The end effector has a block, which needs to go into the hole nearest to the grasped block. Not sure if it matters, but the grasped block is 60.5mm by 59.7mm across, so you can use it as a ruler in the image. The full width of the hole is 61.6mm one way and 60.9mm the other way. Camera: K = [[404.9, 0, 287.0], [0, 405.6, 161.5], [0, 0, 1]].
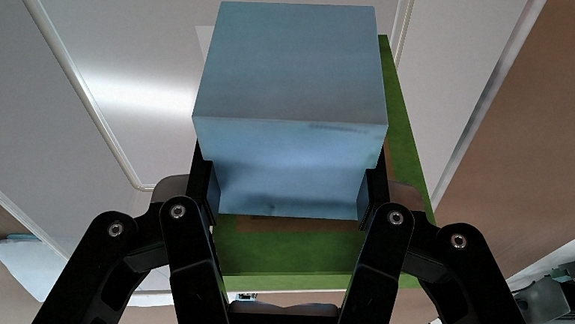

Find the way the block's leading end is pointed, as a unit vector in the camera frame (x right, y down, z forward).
[0.00, 0.58, 0.81]

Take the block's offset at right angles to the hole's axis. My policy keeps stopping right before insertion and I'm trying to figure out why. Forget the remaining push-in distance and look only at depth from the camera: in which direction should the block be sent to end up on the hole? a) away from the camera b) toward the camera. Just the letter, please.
a

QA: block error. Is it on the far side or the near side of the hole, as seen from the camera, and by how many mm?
Near side, 4 mm

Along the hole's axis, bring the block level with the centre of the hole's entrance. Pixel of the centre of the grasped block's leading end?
(291, 166)

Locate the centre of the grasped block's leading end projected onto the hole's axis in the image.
(317, 154)

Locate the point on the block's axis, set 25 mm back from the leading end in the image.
(292, 123)

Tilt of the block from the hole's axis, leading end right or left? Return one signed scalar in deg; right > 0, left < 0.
0

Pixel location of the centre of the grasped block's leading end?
(291, 159)

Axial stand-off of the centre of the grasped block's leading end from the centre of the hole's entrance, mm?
6 mm

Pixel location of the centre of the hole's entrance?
(316, 161)

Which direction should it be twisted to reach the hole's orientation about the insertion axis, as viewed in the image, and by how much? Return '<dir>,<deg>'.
counterclockwise,4

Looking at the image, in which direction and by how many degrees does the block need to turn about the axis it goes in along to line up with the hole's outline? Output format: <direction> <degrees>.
counterclockwise 4

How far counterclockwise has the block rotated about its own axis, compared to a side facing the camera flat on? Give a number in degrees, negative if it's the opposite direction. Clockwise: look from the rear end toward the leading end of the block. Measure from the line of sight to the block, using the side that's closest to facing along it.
-2

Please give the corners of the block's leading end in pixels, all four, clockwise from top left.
(236, 108), (353, 113), (359, 221), (217, 214)

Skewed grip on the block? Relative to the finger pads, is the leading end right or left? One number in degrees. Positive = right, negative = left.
0

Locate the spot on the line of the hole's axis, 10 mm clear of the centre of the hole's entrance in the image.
(317, 148)
